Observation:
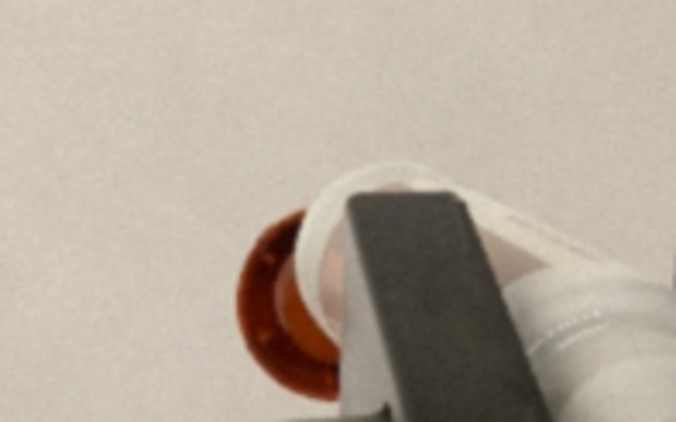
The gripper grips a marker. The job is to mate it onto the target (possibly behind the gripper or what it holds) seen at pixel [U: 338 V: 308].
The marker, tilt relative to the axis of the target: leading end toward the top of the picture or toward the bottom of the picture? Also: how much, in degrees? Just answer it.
up, 1°
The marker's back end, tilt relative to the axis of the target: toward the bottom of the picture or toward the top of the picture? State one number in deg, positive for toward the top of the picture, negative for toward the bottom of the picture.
-1
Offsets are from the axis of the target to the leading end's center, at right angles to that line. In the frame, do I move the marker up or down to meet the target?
down
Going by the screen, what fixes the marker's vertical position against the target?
Bring it lower
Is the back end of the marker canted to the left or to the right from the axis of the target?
right
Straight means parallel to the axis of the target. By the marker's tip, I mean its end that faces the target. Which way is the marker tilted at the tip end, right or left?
Left
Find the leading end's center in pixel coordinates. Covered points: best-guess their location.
[392, 259]
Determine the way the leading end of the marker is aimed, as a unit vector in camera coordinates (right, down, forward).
[-0.06, -0.01, 1.00]
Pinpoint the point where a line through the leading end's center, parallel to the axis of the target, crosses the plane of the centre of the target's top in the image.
[390, 257]
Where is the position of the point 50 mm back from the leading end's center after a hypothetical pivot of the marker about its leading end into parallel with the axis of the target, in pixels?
[445, 322]
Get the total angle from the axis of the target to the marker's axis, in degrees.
4°
